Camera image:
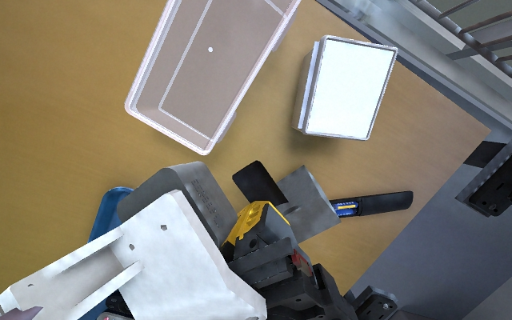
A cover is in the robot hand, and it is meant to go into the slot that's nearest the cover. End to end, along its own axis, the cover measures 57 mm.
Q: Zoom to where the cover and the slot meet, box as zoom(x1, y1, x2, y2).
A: zoom(210, 130, 330, 250)
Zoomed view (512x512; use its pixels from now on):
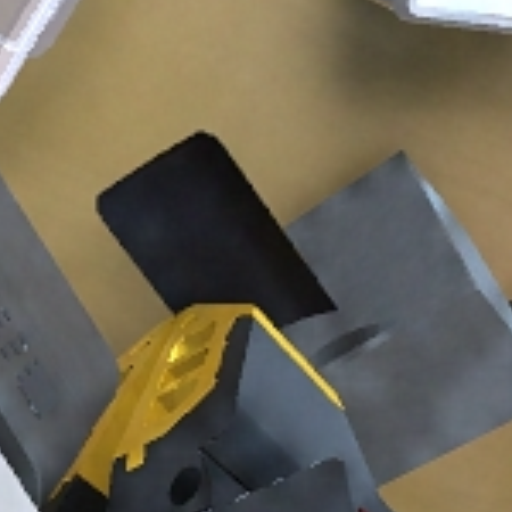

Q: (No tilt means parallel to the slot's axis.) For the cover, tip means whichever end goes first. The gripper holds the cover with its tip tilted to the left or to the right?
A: The tip is tilted to the left.

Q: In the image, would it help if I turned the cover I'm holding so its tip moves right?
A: Yes

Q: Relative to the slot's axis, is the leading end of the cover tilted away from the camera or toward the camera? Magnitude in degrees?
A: 5° toward

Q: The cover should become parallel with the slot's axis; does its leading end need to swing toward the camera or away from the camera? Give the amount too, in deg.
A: 5° away
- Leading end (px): (276, 335)
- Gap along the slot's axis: 15 mm
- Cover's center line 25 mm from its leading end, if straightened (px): (215, 271)
